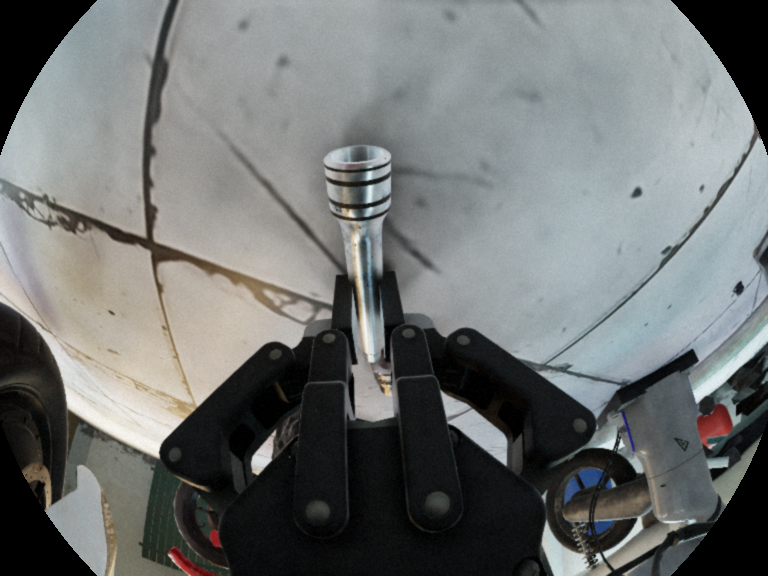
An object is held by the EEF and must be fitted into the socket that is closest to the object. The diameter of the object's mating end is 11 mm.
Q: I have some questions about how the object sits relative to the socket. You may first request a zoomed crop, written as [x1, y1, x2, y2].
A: [320, 280, 420, 380]
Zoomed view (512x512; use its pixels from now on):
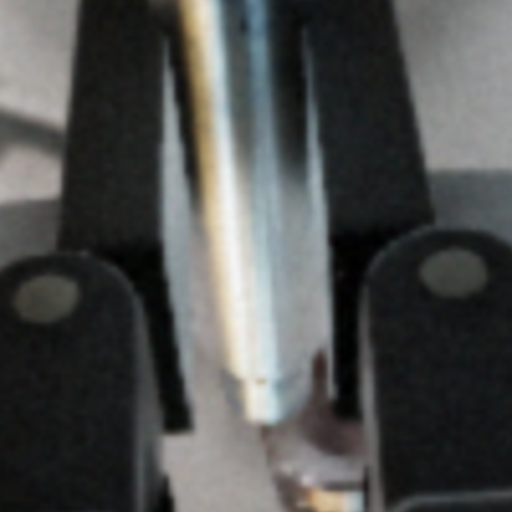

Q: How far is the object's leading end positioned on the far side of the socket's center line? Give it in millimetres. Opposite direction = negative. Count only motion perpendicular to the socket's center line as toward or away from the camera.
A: 3.1

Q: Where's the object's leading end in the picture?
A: (267, 383)

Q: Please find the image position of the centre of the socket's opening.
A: (346, 412)

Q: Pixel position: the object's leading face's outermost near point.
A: (274, 421)

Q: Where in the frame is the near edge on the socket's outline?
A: (356, 455)

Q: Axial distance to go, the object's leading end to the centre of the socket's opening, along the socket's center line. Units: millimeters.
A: 5.5 mm

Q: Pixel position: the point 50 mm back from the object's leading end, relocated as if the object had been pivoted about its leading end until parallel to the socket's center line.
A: (200, 111)

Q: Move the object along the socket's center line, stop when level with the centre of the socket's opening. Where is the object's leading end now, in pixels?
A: (273, 405)

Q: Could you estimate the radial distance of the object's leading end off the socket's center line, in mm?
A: 9.3 mm
